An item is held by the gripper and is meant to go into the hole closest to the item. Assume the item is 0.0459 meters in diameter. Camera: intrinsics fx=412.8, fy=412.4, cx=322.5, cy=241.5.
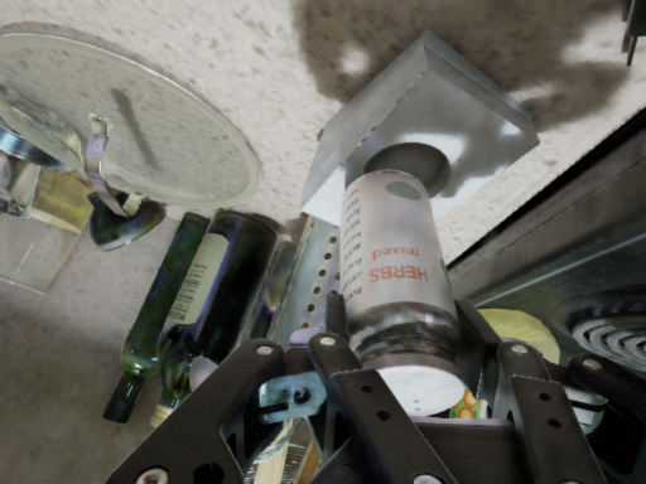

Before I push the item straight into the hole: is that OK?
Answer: Not yet. Swing the item's rear end 2° left and 8° away from the camera, pivoting on its leading end. Shift the item 1.3 cm right and 0.3 cm toward the camera. Then slide it straight in.
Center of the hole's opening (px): (405,176)
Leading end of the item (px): (383,202)
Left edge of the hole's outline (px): (362,181)
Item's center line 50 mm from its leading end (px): (392,274)
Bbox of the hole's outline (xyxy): [361, 142, 451, 206]
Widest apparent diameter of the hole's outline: 90 px
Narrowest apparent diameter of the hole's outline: 63 px
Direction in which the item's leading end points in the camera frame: [0.03, -0.71, 0.71]
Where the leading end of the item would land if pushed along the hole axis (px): (382,183)
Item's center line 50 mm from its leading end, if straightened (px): (388,283)
